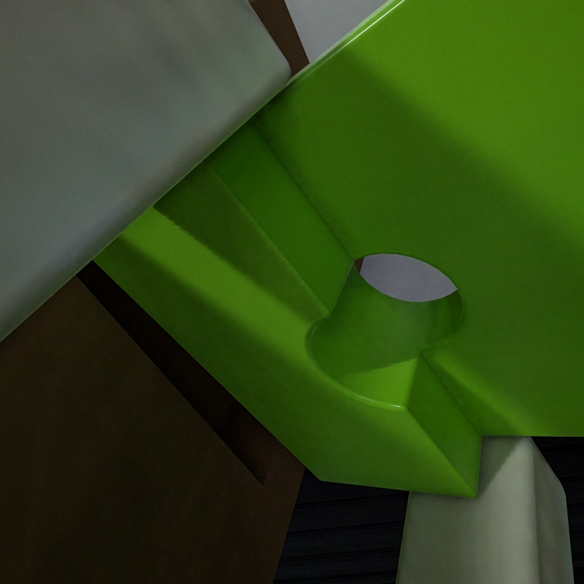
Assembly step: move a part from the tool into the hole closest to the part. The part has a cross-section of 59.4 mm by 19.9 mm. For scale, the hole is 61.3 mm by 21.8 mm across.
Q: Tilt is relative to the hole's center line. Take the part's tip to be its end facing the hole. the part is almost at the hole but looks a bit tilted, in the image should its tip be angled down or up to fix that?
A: its tip should be angled up.
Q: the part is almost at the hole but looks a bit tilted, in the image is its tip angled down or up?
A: its tip is angled down.
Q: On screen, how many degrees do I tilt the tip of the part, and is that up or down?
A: 4.4°, up
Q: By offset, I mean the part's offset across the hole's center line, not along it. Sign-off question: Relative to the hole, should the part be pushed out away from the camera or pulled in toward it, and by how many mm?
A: In toward the camera, 2.0 mm
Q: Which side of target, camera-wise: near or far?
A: Far.
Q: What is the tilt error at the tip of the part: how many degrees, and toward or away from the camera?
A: 12.1° away from the camera
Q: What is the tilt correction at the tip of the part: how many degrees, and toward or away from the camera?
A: 12.1° toward the camera
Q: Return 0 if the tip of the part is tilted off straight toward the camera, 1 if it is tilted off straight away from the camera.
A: 1
